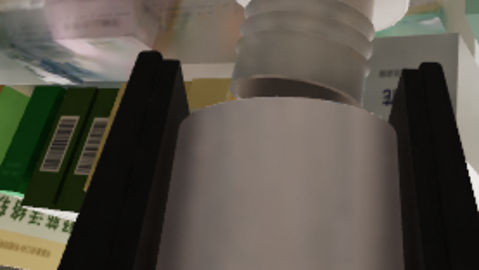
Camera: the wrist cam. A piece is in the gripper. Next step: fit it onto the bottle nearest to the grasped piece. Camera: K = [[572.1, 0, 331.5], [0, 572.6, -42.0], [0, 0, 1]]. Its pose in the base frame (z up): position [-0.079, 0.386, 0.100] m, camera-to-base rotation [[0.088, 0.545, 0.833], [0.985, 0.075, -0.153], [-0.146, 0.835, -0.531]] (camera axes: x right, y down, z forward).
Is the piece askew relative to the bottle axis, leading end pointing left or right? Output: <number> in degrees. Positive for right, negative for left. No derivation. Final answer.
-7

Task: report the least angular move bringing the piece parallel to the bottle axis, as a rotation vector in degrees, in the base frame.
[8, 2, 0]

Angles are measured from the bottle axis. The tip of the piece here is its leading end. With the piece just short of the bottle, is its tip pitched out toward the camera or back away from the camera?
Back away from the camera

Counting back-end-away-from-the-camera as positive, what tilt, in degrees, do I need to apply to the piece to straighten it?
4 degrees

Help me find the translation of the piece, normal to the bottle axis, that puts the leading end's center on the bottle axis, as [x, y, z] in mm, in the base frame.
[-0.1, -0.1, 0.0]

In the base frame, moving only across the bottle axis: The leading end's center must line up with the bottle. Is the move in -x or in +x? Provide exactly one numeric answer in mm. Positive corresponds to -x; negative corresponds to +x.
0.1

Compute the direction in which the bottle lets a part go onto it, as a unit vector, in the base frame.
[0.00, 0.00, -1.00]
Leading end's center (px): (288, 136)
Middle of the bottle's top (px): (295, 100)
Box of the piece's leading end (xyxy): [179, 95, 396, 167]
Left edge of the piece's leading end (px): (179, 131)
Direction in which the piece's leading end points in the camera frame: [0.01, -0.82, 0.58]
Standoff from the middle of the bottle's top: 7.0 mm
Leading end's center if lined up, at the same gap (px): (288, 136)
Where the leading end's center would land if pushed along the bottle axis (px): (295, 101)
